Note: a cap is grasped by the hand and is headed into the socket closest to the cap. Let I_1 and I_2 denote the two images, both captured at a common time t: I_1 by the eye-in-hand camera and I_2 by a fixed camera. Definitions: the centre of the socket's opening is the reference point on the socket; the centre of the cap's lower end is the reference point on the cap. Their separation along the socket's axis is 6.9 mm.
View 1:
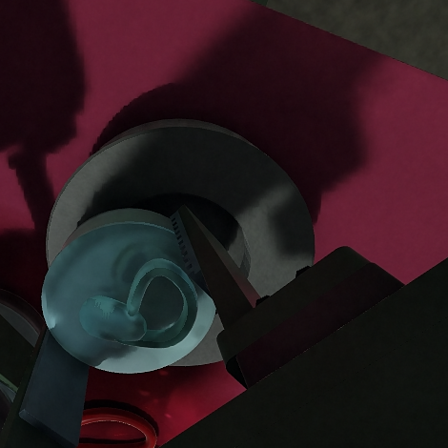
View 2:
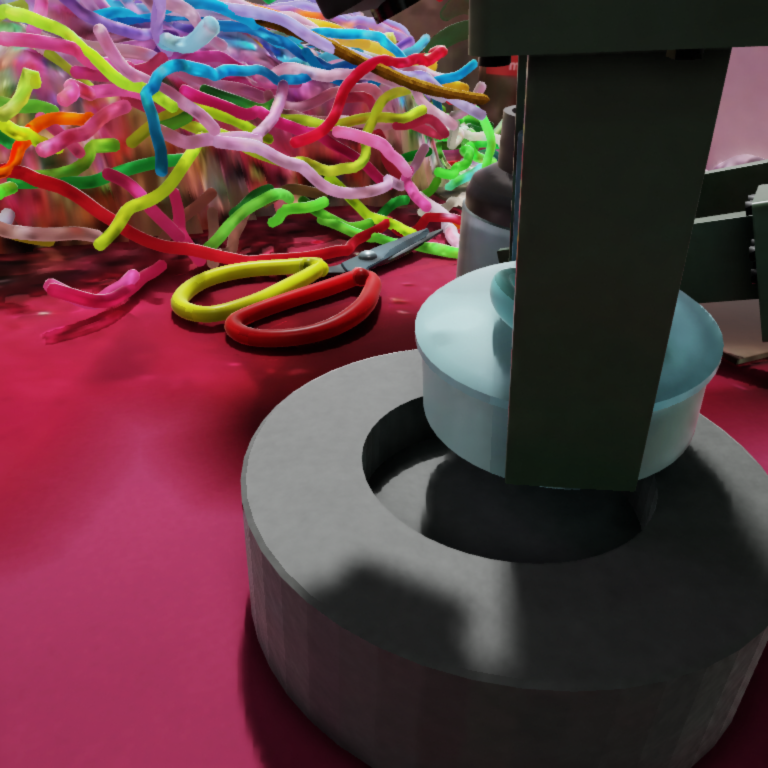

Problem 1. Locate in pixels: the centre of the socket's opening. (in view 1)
(174, 263)
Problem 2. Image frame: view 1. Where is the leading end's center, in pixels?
(129, 275)
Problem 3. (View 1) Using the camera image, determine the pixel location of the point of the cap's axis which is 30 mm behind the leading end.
(129, 317)
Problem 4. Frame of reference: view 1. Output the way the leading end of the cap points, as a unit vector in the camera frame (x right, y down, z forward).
[-0.02, -0.35, 0.94]
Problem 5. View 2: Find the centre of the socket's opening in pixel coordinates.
(506, 459)
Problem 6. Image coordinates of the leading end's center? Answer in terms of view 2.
(554, 402)
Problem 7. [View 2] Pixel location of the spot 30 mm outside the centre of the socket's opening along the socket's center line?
(523, 342)
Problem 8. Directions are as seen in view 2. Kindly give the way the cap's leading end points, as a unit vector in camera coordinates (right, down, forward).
[0.05, 0.83, 0.56]
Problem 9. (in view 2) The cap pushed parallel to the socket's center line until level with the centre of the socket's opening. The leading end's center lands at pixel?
(549, 425)
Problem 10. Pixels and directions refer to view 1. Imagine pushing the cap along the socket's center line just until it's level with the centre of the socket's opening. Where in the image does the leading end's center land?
(131, 268)
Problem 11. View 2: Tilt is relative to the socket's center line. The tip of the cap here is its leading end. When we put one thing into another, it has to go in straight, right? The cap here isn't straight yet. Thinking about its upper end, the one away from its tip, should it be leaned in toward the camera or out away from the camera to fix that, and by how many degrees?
Out away from the camera, 6 degrees.
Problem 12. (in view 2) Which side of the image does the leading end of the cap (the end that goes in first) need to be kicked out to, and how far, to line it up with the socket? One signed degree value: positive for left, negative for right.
3°
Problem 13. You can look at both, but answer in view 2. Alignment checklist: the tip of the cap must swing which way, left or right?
left
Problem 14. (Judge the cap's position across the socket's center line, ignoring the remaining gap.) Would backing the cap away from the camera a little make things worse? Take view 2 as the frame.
Yes
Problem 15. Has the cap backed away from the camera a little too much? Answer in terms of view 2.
Yes
